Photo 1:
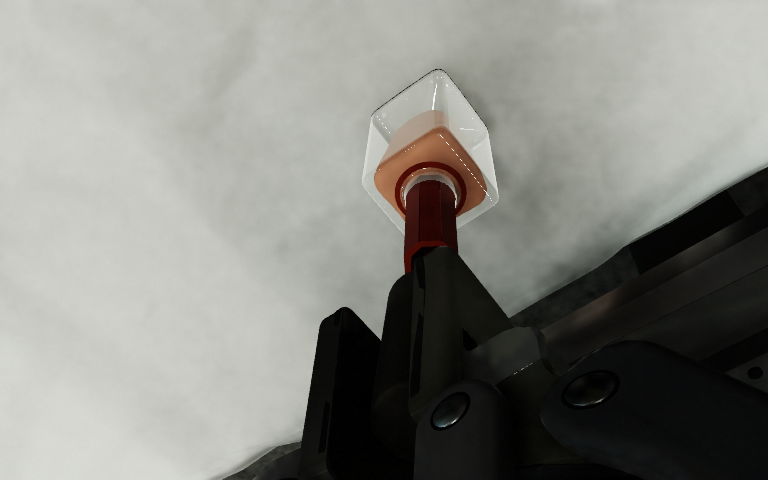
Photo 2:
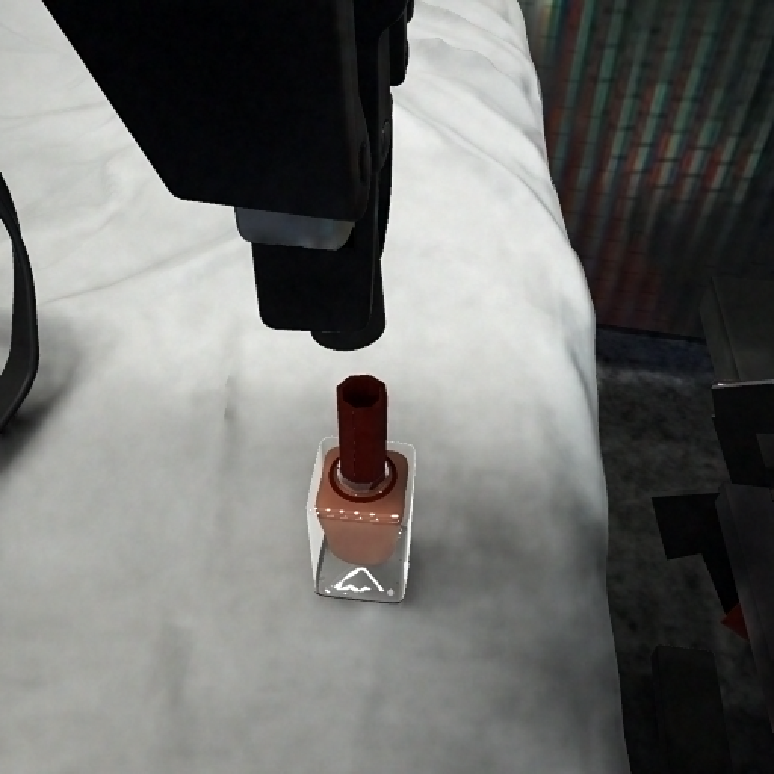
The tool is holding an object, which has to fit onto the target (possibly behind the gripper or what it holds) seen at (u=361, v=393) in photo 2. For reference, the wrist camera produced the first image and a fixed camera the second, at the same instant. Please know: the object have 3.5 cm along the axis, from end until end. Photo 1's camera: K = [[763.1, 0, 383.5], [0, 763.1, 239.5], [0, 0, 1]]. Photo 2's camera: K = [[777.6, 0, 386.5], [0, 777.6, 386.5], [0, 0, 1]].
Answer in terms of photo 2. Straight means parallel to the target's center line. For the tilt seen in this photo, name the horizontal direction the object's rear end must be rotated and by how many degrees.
Right, 4.5°
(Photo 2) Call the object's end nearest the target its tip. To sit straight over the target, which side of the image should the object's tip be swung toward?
Left
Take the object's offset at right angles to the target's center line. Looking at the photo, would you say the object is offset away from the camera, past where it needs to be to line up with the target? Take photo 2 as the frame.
Yes
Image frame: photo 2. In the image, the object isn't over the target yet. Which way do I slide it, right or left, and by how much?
Right, 3 mm
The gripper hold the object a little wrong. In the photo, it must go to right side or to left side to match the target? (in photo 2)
Right side
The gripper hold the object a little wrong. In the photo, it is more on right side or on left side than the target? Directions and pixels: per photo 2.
Left side
